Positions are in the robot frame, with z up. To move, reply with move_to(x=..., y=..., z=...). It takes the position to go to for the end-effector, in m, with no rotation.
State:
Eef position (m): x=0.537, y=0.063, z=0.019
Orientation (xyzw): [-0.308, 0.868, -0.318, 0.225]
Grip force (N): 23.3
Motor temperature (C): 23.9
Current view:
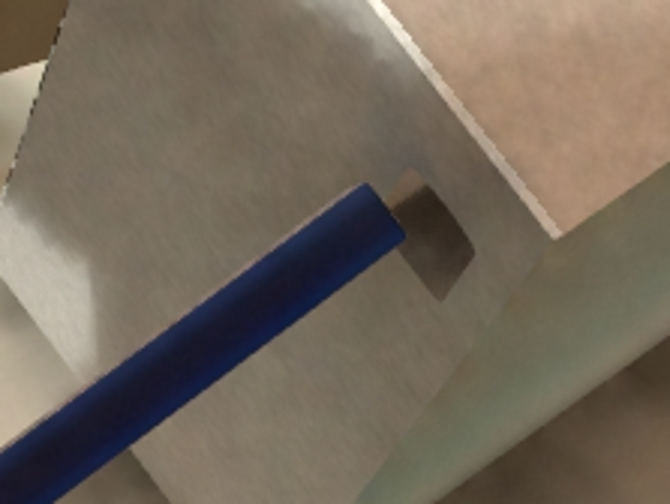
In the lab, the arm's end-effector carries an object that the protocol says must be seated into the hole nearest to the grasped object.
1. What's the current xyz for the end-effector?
x=0.537, y=0.063, z=0.019
